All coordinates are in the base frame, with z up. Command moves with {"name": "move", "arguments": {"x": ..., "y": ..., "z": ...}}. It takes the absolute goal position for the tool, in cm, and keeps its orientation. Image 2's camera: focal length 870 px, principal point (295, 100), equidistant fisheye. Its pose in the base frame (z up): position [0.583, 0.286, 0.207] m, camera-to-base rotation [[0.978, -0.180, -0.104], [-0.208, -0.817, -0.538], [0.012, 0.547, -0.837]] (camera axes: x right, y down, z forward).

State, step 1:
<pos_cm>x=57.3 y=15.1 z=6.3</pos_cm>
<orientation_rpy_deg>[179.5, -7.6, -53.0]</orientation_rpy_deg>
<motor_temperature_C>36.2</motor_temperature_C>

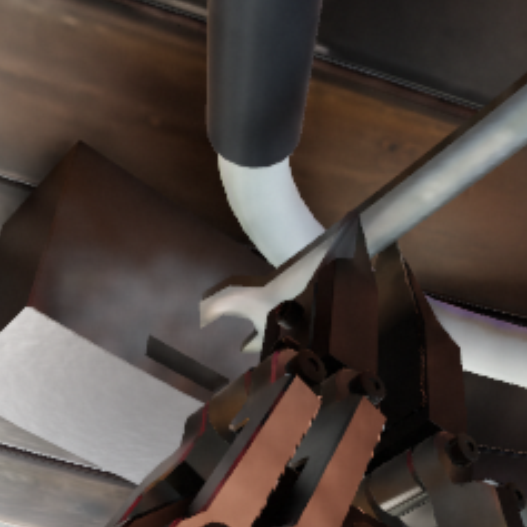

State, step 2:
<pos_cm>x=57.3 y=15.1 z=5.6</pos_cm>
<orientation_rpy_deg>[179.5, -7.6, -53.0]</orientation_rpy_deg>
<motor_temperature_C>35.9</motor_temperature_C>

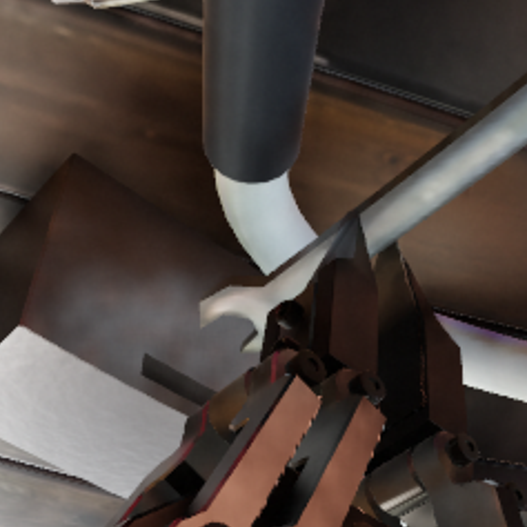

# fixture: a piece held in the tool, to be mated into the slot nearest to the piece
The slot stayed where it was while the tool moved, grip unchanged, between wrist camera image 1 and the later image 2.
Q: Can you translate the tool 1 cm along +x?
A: {"name": "move", "arguments": {"x": 58.3, "y": 15.1, "z": 5.6}}
